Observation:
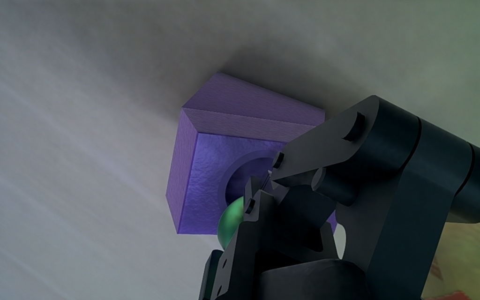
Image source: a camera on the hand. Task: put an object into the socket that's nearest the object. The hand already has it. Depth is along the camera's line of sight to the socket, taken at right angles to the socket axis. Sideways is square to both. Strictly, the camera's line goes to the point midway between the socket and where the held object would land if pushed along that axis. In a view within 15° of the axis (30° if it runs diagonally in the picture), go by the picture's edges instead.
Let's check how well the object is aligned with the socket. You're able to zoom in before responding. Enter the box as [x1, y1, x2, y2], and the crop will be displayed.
[120, 90, 330, 300]
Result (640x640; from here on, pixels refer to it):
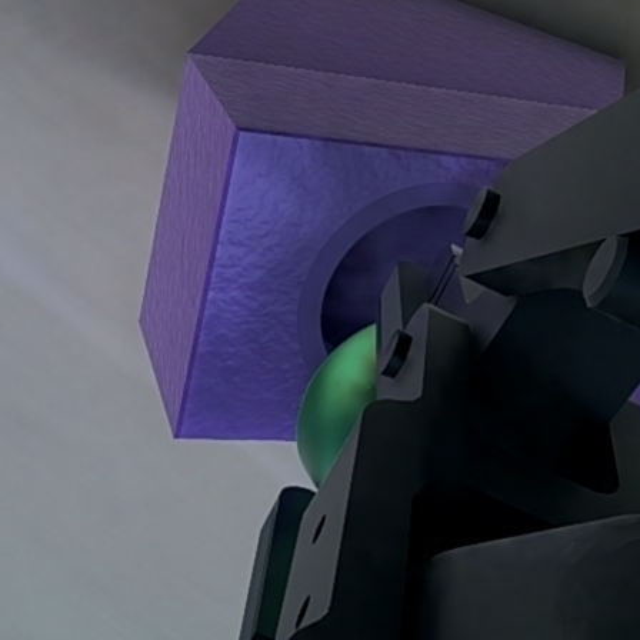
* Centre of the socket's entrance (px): [425, 306]
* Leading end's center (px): [395, 407]
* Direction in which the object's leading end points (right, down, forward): [-0.39, -0.37, 0.84]
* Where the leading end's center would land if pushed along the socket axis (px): [363, 356]
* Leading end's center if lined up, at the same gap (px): [461, 352]
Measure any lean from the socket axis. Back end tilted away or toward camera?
away
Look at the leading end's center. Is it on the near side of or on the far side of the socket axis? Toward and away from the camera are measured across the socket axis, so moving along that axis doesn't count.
Far side
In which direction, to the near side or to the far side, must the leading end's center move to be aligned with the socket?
Near side
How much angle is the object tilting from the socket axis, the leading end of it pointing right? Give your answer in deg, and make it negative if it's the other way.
-3
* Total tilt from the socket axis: 5°
